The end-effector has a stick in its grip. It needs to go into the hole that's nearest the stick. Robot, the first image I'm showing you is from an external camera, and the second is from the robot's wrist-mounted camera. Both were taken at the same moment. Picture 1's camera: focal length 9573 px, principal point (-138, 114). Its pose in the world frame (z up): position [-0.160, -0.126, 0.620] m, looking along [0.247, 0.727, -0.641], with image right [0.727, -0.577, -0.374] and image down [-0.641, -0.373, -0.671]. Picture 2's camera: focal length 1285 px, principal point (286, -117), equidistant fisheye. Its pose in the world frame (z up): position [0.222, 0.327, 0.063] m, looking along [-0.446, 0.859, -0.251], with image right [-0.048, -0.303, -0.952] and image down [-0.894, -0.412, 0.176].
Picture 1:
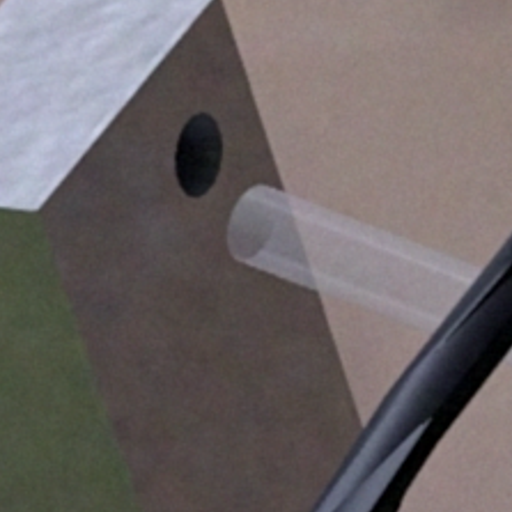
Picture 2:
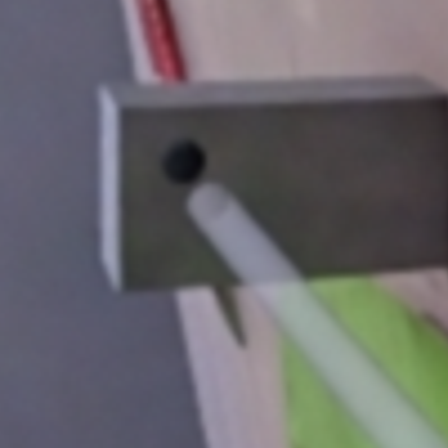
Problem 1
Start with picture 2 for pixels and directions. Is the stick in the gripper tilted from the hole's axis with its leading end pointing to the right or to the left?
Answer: left

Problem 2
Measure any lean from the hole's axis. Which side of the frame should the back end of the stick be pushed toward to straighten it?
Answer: Left

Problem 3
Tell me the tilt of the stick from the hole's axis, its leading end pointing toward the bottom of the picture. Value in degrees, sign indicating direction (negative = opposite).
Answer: -9

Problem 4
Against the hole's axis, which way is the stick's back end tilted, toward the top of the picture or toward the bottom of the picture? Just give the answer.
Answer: down

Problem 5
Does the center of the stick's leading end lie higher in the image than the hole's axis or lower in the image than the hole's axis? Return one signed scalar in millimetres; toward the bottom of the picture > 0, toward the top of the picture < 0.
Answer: 5.3

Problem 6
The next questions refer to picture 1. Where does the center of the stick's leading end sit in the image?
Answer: (251, 222)

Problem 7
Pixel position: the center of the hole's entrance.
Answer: (198, 155)

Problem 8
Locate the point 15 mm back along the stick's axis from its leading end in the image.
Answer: (379, 271)

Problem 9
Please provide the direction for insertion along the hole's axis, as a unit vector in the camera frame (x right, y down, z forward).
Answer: [-0.81, -0.10, 0.58]

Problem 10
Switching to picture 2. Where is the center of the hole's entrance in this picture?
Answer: (184, 162)

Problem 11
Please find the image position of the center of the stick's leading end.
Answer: (209, 202)

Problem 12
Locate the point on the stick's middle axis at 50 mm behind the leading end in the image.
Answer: (329, 348)

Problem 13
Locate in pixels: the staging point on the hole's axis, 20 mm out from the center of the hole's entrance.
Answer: (207, 193)

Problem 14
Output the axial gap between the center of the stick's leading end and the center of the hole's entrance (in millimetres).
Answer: 8.1 mm

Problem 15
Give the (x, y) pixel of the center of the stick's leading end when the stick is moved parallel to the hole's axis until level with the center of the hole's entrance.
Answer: (200, 190)

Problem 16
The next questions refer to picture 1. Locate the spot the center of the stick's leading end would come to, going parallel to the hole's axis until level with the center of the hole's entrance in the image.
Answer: (179, 213)
